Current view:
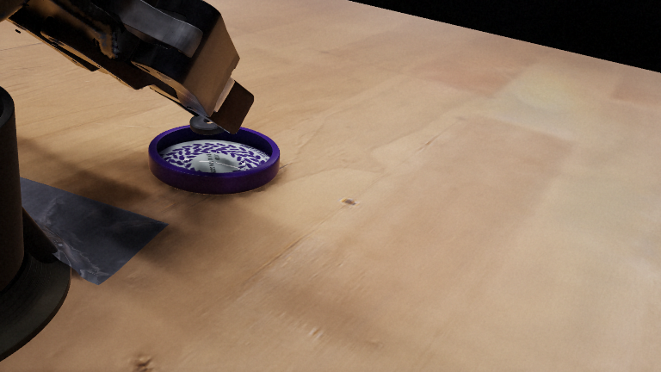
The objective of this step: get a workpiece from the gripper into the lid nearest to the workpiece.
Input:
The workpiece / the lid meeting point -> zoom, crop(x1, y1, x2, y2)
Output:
crop(110, 20, 340, 250)
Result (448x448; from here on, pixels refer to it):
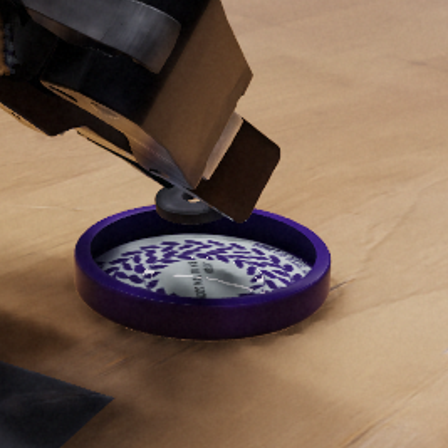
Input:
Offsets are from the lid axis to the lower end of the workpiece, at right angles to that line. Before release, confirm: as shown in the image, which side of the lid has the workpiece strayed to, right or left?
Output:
Left
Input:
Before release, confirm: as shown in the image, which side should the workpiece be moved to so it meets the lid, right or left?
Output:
Right
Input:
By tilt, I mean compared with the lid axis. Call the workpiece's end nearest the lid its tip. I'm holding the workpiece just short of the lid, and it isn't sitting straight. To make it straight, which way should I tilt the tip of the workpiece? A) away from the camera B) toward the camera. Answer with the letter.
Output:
B
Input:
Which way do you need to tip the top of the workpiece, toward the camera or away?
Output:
away
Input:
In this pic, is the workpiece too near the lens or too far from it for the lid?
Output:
Too near
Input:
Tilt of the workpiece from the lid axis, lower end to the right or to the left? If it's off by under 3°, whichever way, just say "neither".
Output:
right
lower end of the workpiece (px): (197, 205)
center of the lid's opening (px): (205, 249)
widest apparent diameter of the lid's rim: 226 px
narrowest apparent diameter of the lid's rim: 93 px
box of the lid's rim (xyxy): [90, 206, 315, 300]
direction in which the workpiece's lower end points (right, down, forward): [0.01, 0.83, 0.55]
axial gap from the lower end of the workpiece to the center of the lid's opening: 14 mm
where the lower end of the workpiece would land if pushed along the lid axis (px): (195, 255)
